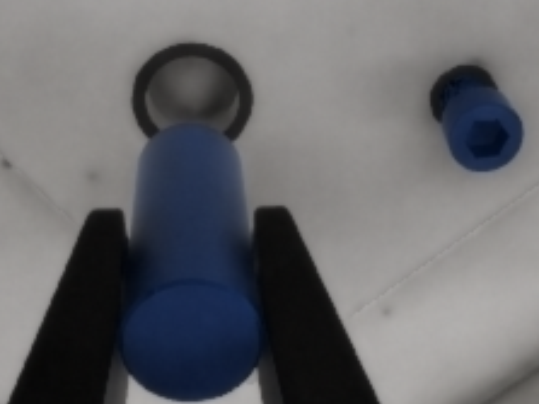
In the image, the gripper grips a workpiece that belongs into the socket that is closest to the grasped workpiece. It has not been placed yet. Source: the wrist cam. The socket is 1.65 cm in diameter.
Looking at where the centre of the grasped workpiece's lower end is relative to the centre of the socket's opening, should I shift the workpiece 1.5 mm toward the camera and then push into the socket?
Not yet. That move goes the wrong way. Swing the workpiece's back end 3° away from the camera, pivoting on its leading end. Move the workpiece 1.5 mm away from the camera. Then slide it straight in.
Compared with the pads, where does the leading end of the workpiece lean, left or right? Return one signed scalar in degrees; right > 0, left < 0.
0
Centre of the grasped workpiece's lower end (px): (189, 170)
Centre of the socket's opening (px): (192, 100)
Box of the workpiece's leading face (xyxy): [137, 121, 241, 218]
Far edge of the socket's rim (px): (191, 143)
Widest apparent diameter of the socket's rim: 94 px
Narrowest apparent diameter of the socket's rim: 86 px
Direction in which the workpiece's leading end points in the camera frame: [-0.09, -0.41, 0.91]
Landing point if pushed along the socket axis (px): (191, 93)
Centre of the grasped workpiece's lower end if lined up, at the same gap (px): (190, 179)
